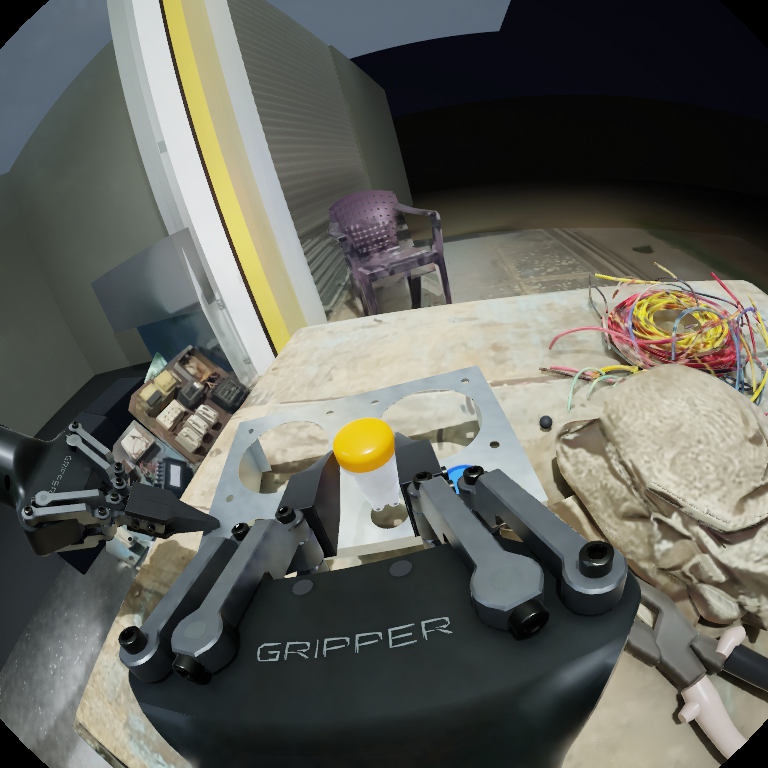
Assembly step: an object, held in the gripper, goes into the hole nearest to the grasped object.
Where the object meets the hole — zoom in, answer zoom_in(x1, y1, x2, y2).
zoom_in(300, 410, 450, 560)
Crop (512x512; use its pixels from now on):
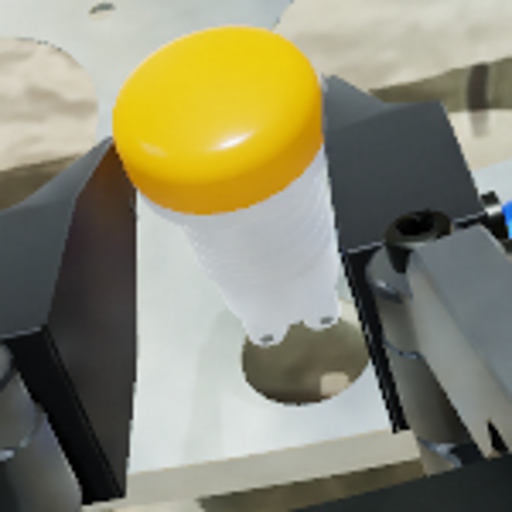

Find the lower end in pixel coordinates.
(292, 311)

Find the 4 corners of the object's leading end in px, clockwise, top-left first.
(242, 297), (326, 270), (344, 326), (256, 353)

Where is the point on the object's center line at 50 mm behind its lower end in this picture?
(206, 83)

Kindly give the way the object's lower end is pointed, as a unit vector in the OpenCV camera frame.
[0.22, 0.79, 0.57]

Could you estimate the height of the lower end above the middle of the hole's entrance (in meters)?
0.0081 m

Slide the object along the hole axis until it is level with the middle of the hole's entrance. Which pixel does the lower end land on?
(304, 340)

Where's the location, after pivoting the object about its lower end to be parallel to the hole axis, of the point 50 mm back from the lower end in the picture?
(200, 80)

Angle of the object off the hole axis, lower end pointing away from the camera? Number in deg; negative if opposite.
1

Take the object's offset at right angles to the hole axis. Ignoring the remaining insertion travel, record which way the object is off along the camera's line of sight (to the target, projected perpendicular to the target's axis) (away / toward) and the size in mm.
Away, 1.6 mm

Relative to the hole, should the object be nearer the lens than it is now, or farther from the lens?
Nearer

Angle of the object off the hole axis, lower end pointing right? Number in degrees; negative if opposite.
-1

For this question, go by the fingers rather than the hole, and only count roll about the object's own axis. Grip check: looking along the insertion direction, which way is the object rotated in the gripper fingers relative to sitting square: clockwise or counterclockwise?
Counterclockwise

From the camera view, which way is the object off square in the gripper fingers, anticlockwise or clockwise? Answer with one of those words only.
anticlockwise
